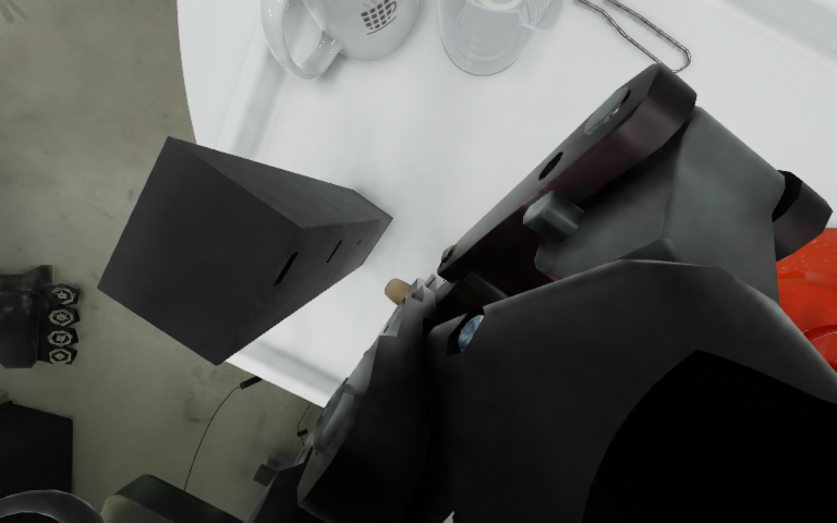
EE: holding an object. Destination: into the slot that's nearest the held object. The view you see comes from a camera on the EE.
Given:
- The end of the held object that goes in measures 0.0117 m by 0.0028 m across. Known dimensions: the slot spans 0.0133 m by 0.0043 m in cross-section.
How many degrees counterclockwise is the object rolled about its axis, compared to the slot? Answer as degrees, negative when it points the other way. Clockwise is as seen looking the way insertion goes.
-16
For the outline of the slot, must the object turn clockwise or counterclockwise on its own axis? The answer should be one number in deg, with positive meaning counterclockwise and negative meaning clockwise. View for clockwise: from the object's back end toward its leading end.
16
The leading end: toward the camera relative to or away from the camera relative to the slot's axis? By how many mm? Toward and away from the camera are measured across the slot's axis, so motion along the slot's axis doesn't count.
Hard to tell from this view: probably between 7 mm toward and 3 mm away. A closer look or another angle would help.
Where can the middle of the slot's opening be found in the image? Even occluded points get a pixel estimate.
[334, 251]
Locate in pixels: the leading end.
[387, 283]
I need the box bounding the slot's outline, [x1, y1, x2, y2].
[325, 239, 343, 263]
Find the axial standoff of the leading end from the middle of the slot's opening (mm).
28 mm
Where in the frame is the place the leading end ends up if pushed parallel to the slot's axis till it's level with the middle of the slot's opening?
[335, 248]
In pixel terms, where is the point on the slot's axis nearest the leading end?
[385, 286]
